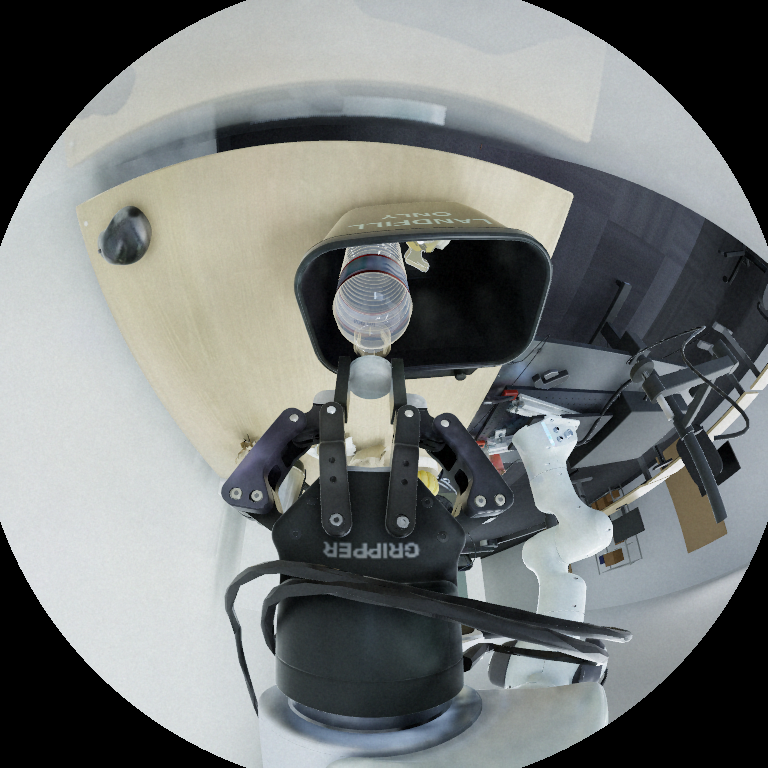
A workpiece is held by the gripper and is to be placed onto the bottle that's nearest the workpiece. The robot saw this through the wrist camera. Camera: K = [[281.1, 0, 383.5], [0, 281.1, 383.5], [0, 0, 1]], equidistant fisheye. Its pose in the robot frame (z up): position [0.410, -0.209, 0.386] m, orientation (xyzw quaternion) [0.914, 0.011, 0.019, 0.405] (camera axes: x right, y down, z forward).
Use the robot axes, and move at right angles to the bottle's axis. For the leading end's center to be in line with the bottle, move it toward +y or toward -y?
+y
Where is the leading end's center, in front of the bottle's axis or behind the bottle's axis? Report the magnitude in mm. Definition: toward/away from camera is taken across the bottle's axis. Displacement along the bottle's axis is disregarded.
behind, 3.9 mm
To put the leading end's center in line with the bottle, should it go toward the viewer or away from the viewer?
toward
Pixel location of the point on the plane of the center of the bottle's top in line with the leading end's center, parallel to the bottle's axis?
(370, 351)
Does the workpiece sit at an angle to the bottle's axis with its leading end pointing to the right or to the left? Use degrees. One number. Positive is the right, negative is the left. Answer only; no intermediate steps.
0
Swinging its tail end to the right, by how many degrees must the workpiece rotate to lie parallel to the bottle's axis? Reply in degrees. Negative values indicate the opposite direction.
0
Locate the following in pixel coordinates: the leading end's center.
(370, 371)
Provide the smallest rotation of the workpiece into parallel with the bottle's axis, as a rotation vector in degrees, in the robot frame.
[-1, 0, 0]
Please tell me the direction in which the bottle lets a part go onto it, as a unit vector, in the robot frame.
[0.00, 0.00, -1.00]
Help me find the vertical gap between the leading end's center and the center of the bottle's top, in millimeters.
19.3 mm
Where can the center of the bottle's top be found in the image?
(372, 347)
